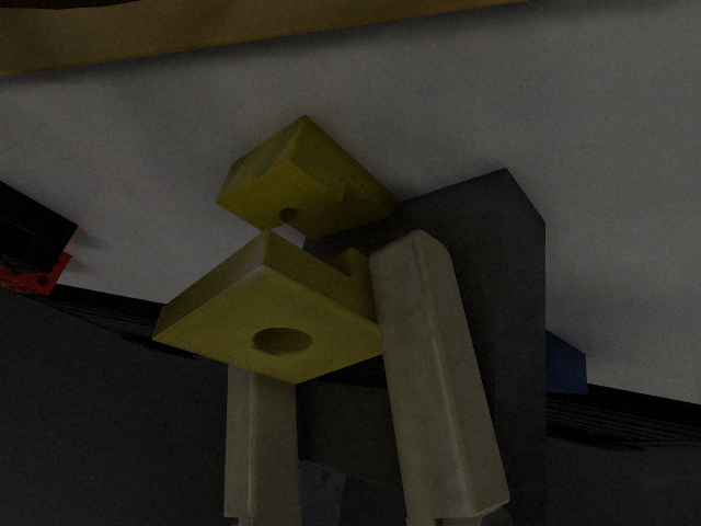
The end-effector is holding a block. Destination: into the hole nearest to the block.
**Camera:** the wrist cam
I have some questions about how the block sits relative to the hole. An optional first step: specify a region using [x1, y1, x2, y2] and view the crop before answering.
[150, 100, 530, 480]
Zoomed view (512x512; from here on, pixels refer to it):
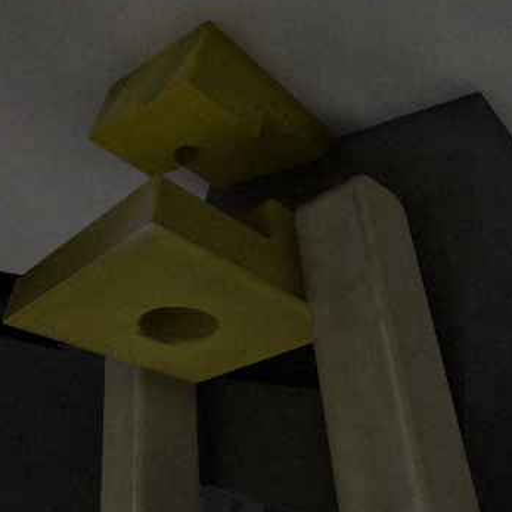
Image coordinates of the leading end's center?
[265, 319]
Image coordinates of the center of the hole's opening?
[294, 343]
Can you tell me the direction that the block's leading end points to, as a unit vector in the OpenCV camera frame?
[0.68, 0.43, 0.59]
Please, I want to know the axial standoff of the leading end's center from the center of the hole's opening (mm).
12.5
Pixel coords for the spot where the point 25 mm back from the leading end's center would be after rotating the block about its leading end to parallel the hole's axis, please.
[187, 282]
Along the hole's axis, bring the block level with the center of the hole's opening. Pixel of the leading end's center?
[298, 334]
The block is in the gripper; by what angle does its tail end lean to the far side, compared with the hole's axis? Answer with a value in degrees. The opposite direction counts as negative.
0
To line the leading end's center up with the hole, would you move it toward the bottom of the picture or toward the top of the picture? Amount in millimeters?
2.5 mm down
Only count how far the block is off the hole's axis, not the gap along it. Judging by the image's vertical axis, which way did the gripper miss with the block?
Up
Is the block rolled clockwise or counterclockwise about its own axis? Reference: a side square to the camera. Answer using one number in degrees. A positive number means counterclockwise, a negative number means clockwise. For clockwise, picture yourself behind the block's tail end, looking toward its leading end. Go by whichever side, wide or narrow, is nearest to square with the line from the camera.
+35
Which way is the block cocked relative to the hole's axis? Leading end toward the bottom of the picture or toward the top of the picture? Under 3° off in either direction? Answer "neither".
neither
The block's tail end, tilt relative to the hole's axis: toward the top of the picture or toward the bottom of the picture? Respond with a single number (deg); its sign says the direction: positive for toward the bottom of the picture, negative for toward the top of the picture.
0
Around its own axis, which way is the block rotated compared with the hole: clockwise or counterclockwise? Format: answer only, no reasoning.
counterclockwise
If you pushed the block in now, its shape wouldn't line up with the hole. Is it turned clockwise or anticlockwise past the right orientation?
It's turned anticlockwise past it.
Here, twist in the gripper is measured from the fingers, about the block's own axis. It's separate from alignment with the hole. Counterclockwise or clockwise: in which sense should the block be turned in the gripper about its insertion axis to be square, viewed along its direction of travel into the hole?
Clockwise
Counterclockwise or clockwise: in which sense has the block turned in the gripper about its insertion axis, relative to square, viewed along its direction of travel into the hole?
Counterclockwise
